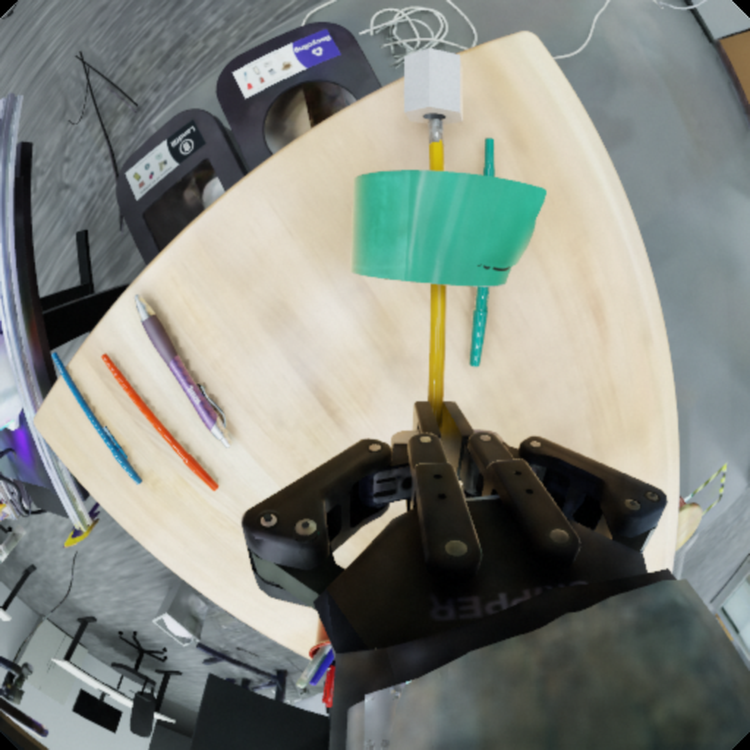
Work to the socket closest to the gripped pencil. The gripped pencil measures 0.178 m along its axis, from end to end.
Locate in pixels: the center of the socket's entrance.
[434, 116]

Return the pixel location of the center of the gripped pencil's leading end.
[435, 122]

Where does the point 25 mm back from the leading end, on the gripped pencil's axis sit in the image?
[437, 161]

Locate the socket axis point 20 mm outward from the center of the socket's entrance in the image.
[433, 150]

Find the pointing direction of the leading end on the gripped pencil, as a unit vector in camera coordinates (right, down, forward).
[0.02, -0.99, -0.11]

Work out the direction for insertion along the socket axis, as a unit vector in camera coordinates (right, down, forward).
[0.02, -0.92, -0.39]

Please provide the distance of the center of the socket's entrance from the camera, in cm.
20.4 cm

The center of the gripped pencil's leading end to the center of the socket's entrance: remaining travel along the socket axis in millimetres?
3.6 mm

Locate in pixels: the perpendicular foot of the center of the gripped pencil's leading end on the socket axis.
[434, 122]

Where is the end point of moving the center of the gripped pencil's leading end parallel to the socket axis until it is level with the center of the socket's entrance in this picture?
[435, 116]

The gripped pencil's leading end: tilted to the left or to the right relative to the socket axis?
Left

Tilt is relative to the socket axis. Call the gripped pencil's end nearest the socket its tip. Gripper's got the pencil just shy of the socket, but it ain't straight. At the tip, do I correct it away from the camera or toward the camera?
Toward

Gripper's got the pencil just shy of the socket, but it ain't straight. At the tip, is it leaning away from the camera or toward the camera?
Away

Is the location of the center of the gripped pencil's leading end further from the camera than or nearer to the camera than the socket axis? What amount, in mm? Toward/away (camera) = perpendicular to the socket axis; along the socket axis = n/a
Can't tell exactly from this view: probably between 5.0 mm nearer and 6.0 mm further. A closer look or another angle would help.
